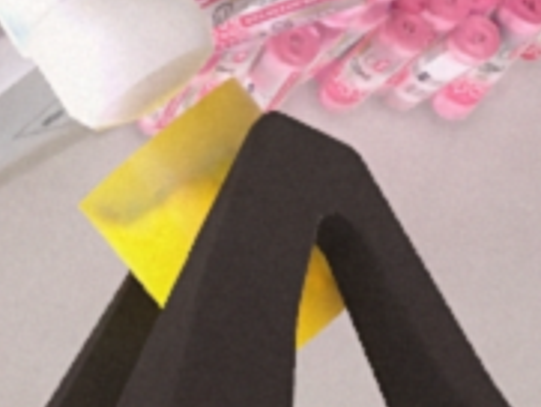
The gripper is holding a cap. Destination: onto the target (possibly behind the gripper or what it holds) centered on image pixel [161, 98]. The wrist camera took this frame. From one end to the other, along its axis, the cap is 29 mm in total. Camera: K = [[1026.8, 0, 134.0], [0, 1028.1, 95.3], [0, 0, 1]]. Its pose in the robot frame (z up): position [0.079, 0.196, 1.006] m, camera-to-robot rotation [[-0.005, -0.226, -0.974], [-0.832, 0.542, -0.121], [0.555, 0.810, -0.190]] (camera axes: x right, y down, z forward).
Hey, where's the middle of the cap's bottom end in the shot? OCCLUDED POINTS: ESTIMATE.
[156, 141]
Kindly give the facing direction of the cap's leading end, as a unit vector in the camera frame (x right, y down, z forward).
[-0.64, -0.76, 0.10]
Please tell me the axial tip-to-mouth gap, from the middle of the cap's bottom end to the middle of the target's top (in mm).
3
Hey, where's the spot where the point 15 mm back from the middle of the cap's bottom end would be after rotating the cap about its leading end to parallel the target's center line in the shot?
[223, 239]
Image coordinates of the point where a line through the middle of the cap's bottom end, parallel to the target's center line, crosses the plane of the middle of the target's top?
[142, 120]
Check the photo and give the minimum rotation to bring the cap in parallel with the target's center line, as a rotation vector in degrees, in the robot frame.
[-6, 5, 0]
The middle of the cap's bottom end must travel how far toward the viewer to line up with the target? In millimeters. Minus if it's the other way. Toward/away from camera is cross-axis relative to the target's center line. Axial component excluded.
6
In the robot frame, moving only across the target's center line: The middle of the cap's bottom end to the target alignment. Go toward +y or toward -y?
-y
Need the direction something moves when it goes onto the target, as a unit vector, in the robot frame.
[0.00, 0.00, -1.00]
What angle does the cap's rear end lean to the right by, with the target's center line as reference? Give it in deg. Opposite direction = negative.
5
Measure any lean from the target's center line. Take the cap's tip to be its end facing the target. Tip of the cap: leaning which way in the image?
Left
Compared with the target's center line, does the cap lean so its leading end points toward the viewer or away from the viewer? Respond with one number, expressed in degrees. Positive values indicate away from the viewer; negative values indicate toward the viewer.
-6
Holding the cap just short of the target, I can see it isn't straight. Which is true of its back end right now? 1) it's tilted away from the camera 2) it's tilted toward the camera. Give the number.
1
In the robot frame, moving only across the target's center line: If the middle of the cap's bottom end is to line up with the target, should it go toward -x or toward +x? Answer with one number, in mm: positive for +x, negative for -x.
6
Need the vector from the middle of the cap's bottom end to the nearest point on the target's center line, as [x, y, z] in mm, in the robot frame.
[6.0, -2.8, 0.0]
